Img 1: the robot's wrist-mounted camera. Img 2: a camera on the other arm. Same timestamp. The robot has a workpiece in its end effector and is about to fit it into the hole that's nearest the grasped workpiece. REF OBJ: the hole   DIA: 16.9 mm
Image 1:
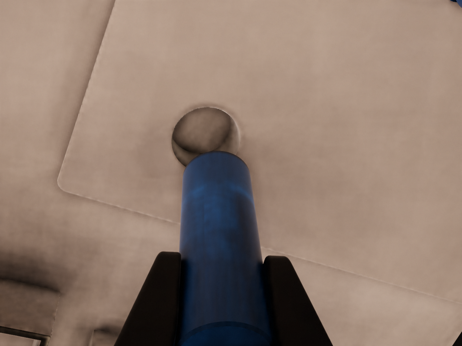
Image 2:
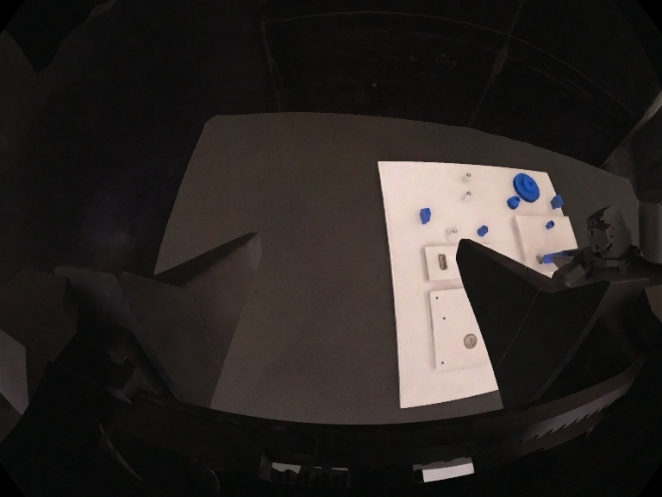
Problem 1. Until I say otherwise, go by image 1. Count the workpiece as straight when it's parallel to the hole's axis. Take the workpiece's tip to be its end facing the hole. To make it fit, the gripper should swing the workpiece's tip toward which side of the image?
Left
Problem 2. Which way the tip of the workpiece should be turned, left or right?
It should be turned to the left.
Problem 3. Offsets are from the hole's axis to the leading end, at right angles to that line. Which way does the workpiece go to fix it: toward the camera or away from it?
Toward the camera, 5.3 mm.
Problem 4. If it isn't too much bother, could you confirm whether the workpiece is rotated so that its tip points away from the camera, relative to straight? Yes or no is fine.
No
